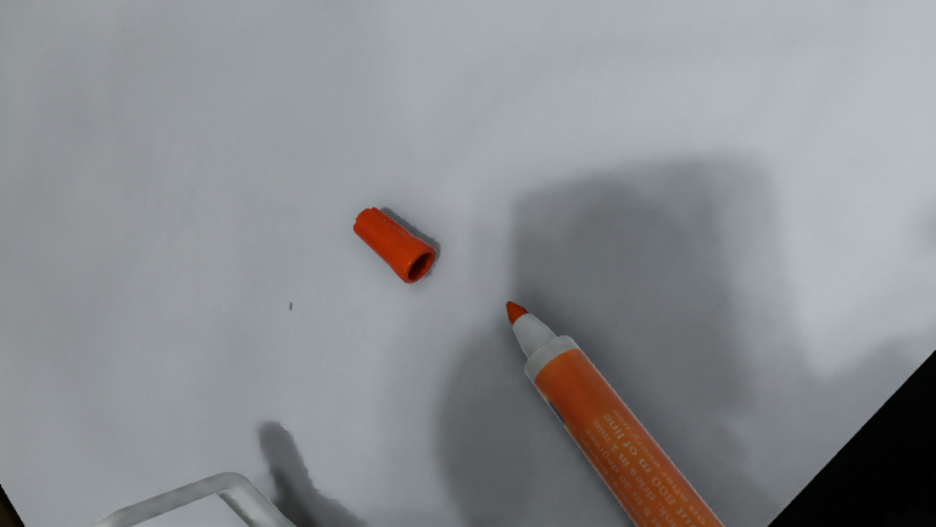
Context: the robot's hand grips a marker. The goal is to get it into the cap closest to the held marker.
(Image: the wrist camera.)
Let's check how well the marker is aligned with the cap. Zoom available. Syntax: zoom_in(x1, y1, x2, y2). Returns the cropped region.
zoom_in(390, 180, 610, 400)
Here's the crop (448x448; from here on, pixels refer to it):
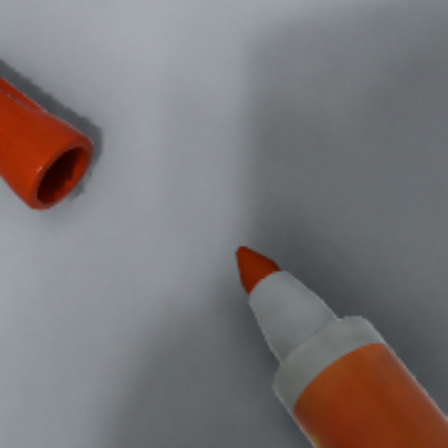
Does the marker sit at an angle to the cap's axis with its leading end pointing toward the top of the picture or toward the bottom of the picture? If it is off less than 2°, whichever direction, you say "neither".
up
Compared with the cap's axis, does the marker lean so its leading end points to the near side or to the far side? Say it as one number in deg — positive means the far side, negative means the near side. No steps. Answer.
+14
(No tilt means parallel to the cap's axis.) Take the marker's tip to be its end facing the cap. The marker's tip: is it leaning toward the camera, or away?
away
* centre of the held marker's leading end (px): (238, 247)
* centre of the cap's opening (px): (62, 175)
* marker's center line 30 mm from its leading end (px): (355, 401)
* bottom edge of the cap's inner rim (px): (40, 202)
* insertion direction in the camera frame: [-0.73, -0.58, 0.37]
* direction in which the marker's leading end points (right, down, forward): [-0.49, -0.65, 0.58]
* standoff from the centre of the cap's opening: 31.1 mm
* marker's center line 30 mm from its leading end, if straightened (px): (398, 376)
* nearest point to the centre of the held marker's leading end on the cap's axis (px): (205, 294)
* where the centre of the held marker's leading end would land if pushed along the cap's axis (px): (92, 130)
